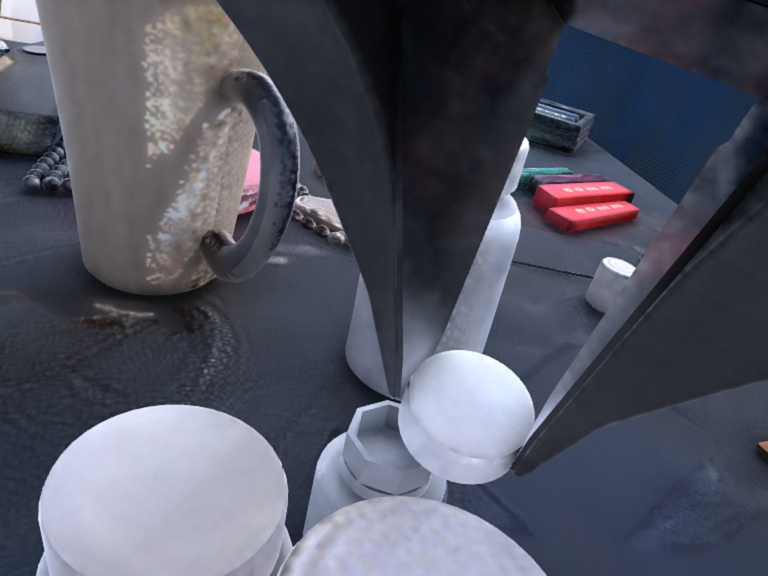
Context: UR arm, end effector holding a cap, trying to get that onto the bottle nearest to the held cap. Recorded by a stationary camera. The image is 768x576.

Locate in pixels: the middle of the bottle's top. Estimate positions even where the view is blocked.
[394, 433]
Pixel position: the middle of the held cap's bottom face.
[458, 428]
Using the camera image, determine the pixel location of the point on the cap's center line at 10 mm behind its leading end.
[470, 402]
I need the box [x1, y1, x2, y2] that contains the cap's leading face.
[397, 377, 518, 487]
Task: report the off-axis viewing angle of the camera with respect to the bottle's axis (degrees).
47°
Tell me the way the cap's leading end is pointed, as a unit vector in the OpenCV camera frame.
[-0.17, 0.70, 0.69]
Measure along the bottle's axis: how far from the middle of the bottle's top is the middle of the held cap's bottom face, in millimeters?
8.2 mm
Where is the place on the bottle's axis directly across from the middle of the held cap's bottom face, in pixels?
[402, 406]
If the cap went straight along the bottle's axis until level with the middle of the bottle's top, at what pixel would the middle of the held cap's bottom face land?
[449, 455]
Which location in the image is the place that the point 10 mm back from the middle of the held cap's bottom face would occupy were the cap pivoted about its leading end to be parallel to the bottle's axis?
[470, 393]
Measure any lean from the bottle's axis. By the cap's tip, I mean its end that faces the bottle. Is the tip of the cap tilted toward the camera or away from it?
away
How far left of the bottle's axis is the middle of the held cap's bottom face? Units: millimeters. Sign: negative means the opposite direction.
-13.0
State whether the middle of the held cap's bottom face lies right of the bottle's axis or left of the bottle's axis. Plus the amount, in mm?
Right, 13.0 mm
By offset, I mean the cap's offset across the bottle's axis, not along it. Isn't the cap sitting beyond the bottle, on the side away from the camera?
No
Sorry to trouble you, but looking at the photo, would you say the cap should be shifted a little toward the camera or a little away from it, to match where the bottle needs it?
away
